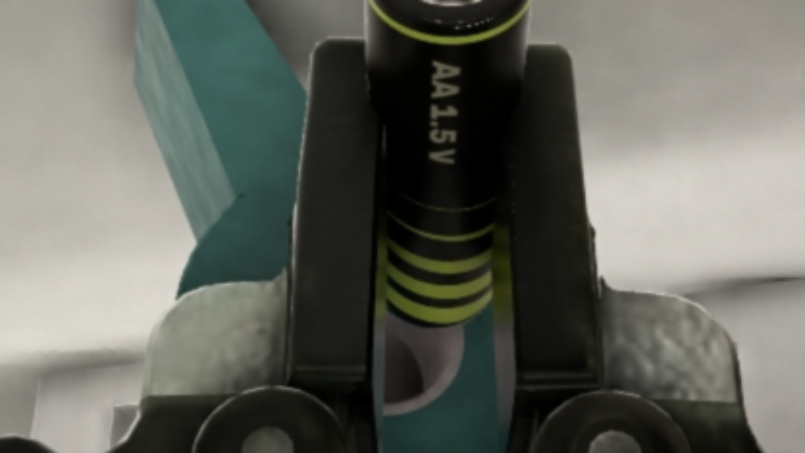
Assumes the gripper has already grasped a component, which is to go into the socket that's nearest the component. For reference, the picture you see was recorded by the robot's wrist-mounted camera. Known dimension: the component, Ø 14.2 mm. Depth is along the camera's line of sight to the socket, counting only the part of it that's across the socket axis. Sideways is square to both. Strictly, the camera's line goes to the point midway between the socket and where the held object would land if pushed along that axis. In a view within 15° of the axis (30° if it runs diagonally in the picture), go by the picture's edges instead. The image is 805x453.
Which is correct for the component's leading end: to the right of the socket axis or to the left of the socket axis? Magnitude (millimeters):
Right, 3.0 mm
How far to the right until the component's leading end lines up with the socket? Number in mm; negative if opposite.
-3.0
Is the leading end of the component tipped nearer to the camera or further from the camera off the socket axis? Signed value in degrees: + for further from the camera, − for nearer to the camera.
-3
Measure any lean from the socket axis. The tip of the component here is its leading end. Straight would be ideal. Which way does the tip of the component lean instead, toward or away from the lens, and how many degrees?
Toward the lens, 3°
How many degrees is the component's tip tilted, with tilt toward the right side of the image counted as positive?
12°
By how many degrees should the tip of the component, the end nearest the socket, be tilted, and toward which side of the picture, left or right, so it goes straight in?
12° to the left
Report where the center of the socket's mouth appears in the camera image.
(380, 333)
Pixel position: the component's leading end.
(434, 282)
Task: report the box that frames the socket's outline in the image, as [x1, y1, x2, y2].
[305, 265, 452, 404]
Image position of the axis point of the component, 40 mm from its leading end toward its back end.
(446, 43)
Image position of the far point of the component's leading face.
(456, 236)
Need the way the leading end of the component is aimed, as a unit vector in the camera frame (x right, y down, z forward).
[-0.02, 0.55, 0.83]
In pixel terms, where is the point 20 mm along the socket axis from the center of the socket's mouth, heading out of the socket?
(412, 264)
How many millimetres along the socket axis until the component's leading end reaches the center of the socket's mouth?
16.8 mm
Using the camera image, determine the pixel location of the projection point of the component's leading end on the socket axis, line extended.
(406, 276)
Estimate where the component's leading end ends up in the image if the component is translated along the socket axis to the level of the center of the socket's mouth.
(405, 338)
